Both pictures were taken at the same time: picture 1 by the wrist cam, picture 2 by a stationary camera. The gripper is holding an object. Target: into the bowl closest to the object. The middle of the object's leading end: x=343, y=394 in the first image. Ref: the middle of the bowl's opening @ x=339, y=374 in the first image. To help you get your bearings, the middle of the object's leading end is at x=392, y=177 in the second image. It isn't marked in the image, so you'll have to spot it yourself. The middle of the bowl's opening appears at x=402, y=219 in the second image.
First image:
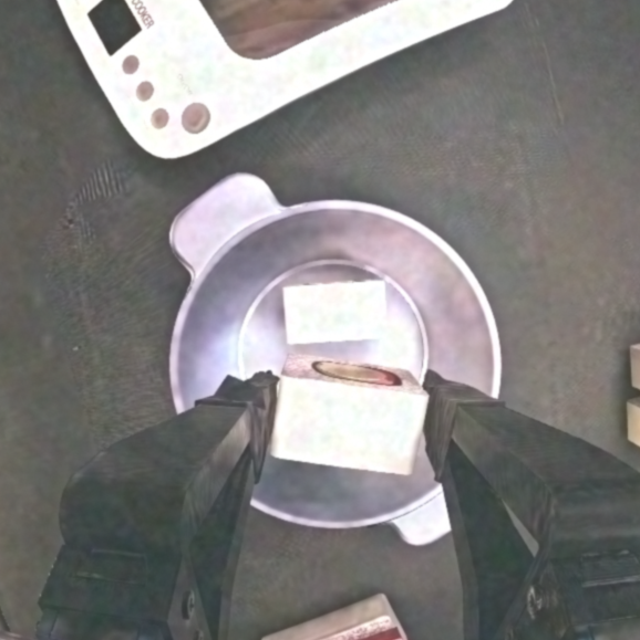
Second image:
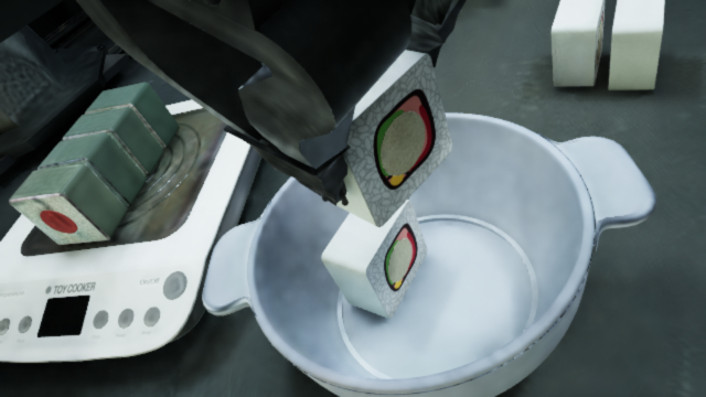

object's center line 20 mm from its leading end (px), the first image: x=347, y=410
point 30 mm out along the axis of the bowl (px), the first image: x=344, y=393
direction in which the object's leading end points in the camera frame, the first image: [0.03, -0.16, 0.99]
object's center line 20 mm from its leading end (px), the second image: x=375, y=129
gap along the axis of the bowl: 21.4 mm
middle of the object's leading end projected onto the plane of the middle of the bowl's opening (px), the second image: x=408, y=220
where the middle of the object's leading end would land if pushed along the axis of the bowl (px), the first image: x=339, y=380

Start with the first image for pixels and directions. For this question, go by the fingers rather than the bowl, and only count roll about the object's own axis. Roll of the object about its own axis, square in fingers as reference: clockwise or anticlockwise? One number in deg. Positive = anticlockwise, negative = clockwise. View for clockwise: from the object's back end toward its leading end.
-7

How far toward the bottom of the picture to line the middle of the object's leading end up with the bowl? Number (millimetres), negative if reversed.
-2.2

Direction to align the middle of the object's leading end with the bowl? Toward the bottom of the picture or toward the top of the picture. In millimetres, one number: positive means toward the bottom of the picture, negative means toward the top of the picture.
-2.2

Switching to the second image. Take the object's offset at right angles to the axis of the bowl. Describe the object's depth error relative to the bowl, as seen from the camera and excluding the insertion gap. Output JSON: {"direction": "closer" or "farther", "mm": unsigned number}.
{"direction": "closer", "mm": 1.4}

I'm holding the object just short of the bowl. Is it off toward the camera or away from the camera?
It's off toward the camera.
